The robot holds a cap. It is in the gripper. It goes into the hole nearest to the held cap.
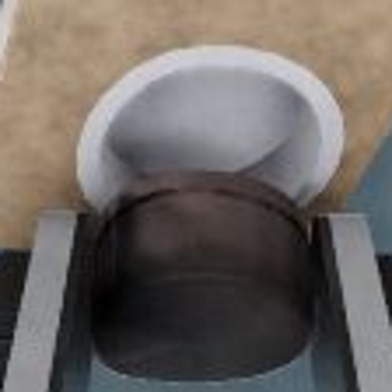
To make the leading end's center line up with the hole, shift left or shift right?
right
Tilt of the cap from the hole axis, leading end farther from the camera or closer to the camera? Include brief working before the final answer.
Leading end at [199, 232]
10 mm back along its center line: [200, 293]
If it were straight, that would be at [209, 288]
The difference has a component of 4.6 px farther from the camera
At about 4.49 px/mm, that's 4.6 / 4.49 = 1.0 mm
Its rear end leans asin(1.0 / 10) = 6° that way, so its leading end points closer to the camera
=> closer
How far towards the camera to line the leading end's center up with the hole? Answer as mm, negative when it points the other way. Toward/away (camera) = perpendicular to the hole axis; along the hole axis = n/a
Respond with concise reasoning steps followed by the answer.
Leading end at [199, 232], hole at [209, 154]
Gap along the axis ≈ 4.9 mm
Pushed straight in, it lands at [194, 207]
Its miss has a component of 48.4 px farther from the camera
Scale that way ≈ 4.71 px/mm
Offset = 48.4 / 4.71 = 10.3 mm
=> 10.3
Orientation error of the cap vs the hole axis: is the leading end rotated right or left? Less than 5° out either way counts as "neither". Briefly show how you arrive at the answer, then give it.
Leading end at [199, 232]
10 mm back along its center line: [200, 293]
If it were straight, that would be at [209, 288]
The difference has a component of 10.1 px left
At about 7.27 px/mm, that's 10.1 / 7.27 = 1.4 mm
Its rear end leans asin(1.4 / 10) = 8° that way, so its leading end points right
=> right
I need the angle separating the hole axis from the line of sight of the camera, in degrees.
46
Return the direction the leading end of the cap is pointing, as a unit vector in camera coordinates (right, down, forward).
[0.00, -0.70, 0.71]
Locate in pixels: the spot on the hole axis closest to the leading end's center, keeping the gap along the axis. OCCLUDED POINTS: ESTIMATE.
[214, 179]
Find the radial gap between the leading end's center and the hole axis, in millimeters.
10.9
